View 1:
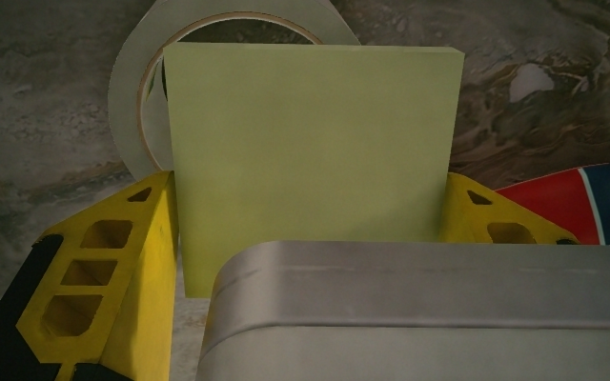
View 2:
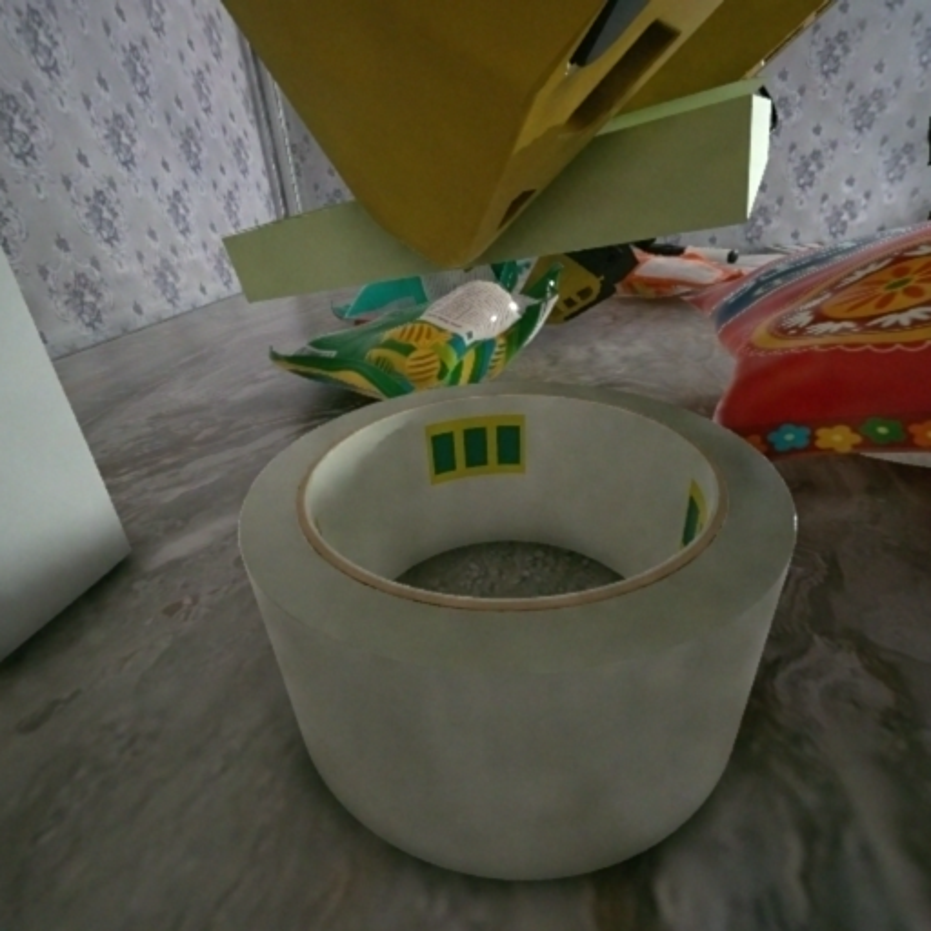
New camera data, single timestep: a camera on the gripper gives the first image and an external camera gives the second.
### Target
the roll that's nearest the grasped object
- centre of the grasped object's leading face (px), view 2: [530, 225]
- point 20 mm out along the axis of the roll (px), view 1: [248, 147]
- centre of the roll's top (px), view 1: [247, 123]
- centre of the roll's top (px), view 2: [504, 463]
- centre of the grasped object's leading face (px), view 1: [310, 172]
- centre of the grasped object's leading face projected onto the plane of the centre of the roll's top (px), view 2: [530, 425]
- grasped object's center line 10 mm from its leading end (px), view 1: [311, 186]
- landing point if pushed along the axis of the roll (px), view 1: [298, 118]
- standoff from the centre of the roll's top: 41 mm

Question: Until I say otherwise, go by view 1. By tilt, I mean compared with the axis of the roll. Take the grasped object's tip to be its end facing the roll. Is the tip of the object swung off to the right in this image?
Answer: Yes.
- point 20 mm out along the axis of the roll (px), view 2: [501, 364]

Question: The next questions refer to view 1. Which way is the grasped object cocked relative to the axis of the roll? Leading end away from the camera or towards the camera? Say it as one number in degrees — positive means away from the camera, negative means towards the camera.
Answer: +8.2

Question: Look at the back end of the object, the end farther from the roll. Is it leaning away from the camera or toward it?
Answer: Toward it
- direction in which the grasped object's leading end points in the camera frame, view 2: [0.22, 0.85, 0.47]

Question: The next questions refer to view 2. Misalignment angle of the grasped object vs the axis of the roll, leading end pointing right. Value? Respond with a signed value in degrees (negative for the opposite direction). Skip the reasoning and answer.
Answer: +9.1

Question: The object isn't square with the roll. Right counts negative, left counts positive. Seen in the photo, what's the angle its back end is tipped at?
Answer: 9.1°
